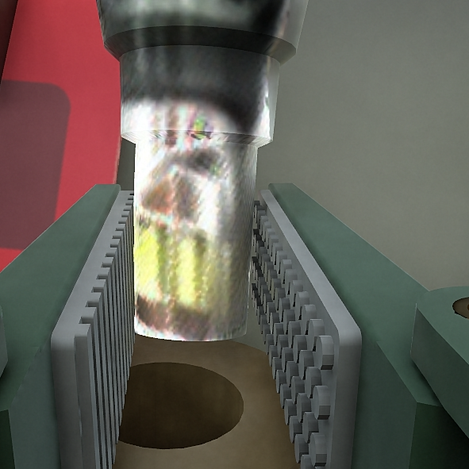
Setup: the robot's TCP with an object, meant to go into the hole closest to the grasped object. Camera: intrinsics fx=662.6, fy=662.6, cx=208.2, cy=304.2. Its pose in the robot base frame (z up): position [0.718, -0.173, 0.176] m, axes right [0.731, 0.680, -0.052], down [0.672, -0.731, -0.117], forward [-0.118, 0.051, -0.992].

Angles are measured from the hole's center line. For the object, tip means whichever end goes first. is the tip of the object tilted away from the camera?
no
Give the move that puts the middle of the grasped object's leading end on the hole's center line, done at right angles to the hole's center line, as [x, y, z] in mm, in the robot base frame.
[0.3, -4.9, 6.7]
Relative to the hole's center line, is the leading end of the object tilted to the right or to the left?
Left
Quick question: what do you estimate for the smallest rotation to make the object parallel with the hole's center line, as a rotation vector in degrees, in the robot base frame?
[13, 11, 0]
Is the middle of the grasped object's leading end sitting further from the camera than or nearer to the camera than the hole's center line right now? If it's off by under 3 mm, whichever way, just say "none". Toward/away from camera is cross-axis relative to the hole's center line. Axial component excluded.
Further
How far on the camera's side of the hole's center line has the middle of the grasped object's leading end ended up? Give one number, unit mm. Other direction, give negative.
-7.5
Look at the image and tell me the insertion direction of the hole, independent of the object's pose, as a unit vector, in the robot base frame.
[0.55, -0.66, -0.51]
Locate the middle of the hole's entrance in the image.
(165, 400)
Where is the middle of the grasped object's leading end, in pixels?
(188, 330)
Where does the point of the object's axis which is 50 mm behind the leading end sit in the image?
(199, 31)
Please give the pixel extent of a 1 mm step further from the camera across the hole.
3.2
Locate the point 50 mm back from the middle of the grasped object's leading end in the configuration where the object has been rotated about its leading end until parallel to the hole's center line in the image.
(192, 18)
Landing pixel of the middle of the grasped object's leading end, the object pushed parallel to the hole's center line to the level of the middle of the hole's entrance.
(187, 378)
